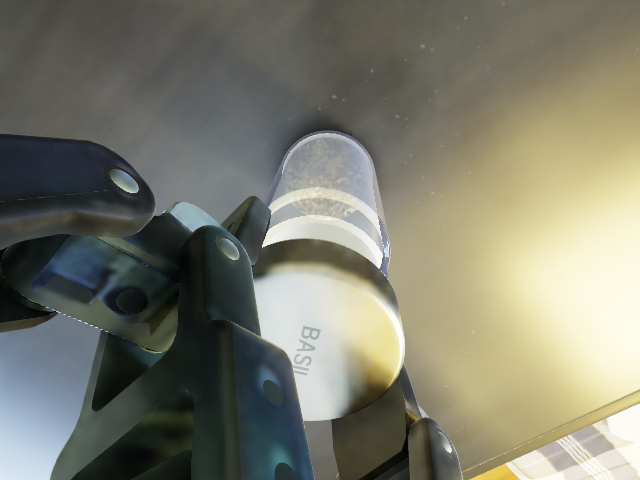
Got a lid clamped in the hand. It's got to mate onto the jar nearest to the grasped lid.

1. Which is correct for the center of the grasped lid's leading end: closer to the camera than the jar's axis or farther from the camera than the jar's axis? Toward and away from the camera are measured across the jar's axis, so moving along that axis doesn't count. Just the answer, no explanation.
farther
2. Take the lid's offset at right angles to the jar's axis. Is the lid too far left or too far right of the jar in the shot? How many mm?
Left, 0.8 mm
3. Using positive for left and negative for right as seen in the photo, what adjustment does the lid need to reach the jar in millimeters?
-0.8 mm
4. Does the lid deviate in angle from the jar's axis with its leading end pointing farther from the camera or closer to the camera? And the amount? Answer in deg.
farther, 1°
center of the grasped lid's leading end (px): (309, 316)
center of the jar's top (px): (318, 258)
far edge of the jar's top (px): (312, 313)
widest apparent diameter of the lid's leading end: 178 px
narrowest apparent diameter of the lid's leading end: 143 px
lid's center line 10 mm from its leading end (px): (305, 342)
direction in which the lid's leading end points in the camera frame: [0.05, -0.46, 0.89]
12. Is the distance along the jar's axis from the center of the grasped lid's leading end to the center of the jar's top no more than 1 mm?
no
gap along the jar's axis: 25.6 mm
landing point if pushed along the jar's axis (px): (315, 263)
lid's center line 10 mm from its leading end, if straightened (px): (305, 343)
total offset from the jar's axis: 2.3 mm
